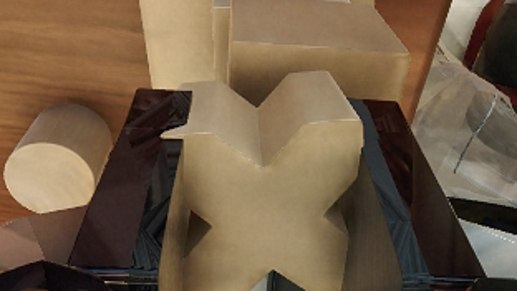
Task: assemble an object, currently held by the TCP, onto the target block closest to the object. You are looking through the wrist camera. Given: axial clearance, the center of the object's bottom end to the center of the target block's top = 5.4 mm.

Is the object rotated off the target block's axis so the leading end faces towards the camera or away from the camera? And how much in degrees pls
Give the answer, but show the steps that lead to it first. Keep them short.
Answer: If it were straight, the object would be seen about 30° from end-on
It's seen about 21° from end-on
Its back end leans 30 - 21 = 9° towards the camera, so its leading end points away from the camera
Final answer: Away, 9 deg
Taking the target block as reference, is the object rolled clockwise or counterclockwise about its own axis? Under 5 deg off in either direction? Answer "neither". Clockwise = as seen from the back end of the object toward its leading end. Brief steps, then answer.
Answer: Across its leading end, its midline runs from [187, 155] to [333, 141]
Matched to the target block, that would run from [186, 144] to [333, 152]
So it's rolled about 9° counterclockwise
Final answer: Counterclockwise
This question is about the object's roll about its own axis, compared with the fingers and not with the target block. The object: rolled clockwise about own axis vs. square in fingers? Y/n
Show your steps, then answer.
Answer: Across its leading end, its midline runs from [187, 155] to [333, 141]
Square in the fingers, that would run from [186, 145] to [333, 152]
So it's rolled about 9° counterclockwise
Final answer: No
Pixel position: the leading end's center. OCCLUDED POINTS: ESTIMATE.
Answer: [260, 148]
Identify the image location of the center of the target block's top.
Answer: [312, 128]
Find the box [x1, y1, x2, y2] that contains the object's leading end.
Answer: [176, 68, 336, 221]
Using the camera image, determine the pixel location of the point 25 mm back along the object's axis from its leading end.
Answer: [267, 221]
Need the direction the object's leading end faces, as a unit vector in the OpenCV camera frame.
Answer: [-0.06, -0.38, 0.92]
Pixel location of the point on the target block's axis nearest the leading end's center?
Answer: [316, 143]
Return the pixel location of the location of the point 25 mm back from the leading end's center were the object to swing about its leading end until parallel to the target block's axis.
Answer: [269, 248]
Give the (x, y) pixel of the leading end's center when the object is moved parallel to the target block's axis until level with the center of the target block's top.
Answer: [259, 132]
